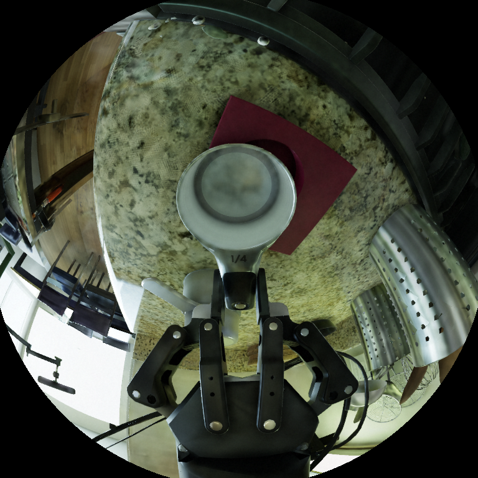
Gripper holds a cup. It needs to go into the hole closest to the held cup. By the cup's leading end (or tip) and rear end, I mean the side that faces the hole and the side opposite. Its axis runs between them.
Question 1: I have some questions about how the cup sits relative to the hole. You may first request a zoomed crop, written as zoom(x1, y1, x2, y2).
zoom(100, 80, 340, 320)
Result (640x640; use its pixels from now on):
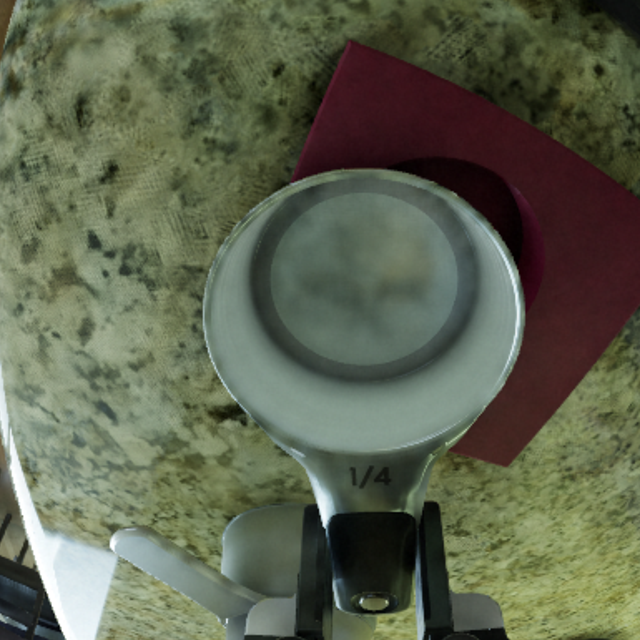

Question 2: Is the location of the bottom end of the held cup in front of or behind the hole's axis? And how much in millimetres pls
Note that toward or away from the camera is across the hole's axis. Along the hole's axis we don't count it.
4 mm in front

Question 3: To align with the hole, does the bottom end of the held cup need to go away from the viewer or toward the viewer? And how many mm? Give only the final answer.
4 mm away

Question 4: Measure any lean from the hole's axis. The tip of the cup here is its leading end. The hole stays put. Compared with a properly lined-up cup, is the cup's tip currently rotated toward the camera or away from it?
The tip is rotated 4.5° away from the camera.

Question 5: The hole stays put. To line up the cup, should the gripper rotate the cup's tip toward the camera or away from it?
Rotate the tip 4.5° toward the camera.
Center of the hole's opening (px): (434, 270)
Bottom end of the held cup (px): (364, 283)
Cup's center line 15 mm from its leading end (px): (363, 311)
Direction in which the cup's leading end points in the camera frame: [-0.01, -0.63, 0.78]
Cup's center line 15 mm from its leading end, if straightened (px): (365, 316)
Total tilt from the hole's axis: 4.5°
